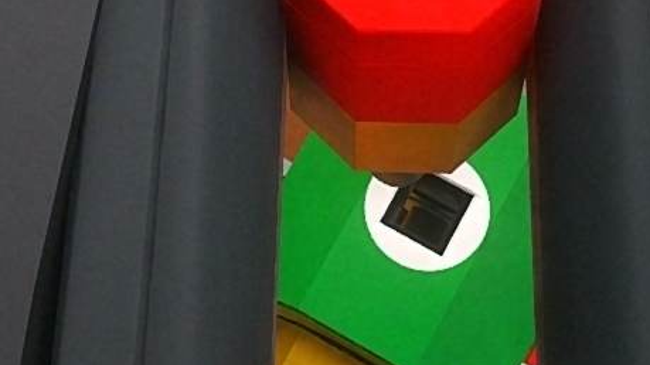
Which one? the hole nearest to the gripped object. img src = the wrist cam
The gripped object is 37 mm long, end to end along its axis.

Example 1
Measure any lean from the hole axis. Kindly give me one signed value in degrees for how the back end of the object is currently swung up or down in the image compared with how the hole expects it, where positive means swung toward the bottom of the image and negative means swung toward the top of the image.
-11°
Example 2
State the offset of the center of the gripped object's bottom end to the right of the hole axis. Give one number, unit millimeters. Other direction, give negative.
-4
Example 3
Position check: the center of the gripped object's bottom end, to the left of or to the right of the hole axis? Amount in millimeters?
left, 4 mm
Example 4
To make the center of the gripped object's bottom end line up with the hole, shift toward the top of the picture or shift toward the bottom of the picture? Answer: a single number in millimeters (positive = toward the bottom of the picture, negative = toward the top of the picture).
-5
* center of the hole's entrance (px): (427, 208)
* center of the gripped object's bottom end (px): (396, 168)
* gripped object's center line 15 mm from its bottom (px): (402, 83)
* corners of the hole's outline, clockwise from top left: (414, 165), (470, 196), (440, 252), (383, 220)
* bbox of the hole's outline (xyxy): [383, 165, 470, 252]
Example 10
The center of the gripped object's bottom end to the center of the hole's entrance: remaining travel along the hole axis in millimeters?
Can't tell exactly from nearly end-on: probably 32 to 49 mm. A look from the side would help.
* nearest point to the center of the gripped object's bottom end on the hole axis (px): (448, 112)
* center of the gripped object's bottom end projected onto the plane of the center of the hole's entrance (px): (387, 252)
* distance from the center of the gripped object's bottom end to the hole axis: 6 mm
